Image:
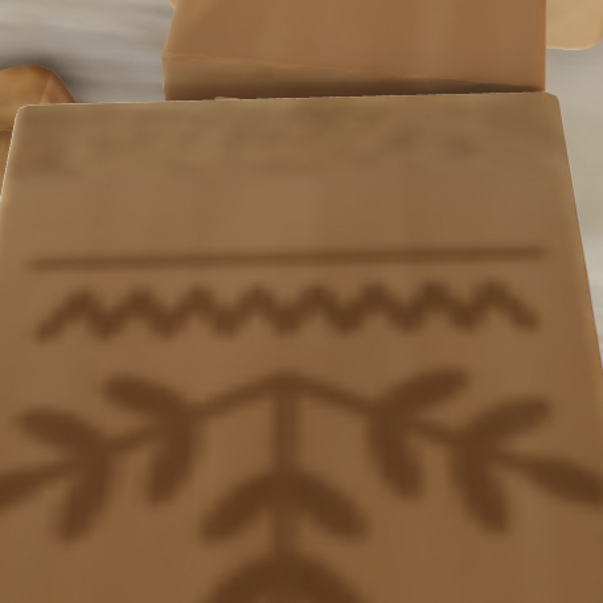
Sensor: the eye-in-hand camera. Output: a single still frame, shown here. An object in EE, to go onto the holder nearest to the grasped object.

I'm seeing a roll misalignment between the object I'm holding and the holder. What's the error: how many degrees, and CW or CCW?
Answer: 3° CCW
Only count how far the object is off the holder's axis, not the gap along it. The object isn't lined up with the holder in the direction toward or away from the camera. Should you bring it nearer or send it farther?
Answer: Nearer
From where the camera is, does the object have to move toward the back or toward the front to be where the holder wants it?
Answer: front
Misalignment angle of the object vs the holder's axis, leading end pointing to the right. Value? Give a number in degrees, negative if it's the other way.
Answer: -7
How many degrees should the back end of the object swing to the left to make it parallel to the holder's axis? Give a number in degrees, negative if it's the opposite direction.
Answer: 7
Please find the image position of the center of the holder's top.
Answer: [346, 199]
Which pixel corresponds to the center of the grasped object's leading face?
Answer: [300, 264]
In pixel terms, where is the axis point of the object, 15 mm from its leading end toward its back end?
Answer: [299, 411]
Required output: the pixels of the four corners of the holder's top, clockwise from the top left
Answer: [155, 53], [550, 88], [508, 323], [176, 290]
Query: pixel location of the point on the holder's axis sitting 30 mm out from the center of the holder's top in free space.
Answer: [304, 504]
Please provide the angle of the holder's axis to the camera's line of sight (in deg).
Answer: 49
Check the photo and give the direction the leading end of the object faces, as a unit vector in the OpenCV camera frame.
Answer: [-0.01, -0.72, 0.69]
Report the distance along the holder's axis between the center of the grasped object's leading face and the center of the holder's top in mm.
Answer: 4.5 mm
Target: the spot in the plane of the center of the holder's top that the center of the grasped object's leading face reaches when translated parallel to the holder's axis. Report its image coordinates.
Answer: [306, 225]
